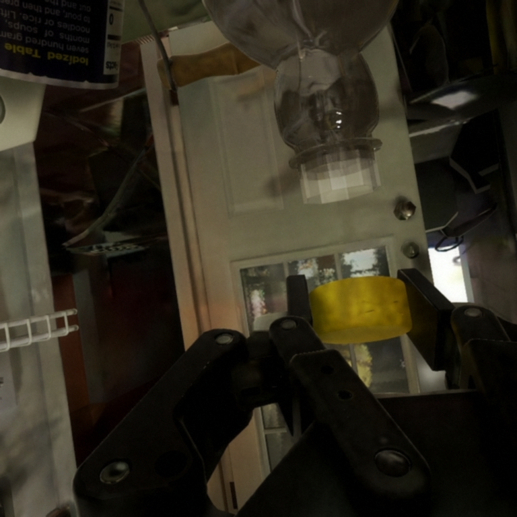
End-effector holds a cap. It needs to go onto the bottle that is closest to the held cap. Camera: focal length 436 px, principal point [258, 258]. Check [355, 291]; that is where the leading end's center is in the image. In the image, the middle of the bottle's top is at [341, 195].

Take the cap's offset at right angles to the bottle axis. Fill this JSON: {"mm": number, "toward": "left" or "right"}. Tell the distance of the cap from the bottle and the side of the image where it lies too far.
{"mm": 0.6, "toward": "left"}
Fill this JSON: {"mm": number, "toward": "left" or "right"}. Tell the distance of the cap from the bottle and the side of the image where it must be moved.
{"mm": 0.6, "toward": "right"}
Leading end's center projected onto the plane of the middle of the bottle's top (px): [339, 194]
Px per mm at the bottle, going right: 2.7
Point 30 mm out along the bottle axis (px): [354, 275]
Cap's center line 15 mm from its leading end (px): [361, 332]
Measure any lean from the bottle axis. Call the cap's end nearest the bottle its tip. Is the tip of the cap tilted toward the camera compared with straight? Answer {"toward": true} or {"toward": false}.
{"toward": false}
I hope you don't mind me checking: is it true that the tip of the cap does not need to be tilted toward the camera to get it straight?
No
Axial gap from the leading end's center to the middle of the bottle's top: 35.7 mm
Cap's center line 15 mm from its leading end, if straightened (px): [362, 332]
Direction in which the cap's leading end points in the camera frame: [-0.06, -0.93, 0.36]
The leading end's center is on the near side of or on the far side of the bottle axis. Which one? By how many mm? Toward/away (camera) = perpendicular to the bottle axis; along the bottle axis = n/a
Hard to tell from this view: probably between 9.0 mm to the near side and 1.0 mm to the far side. A closer look or another angle would help.
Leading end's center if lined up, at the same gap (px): [357, 290]
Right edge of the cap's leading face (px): [405, 284]
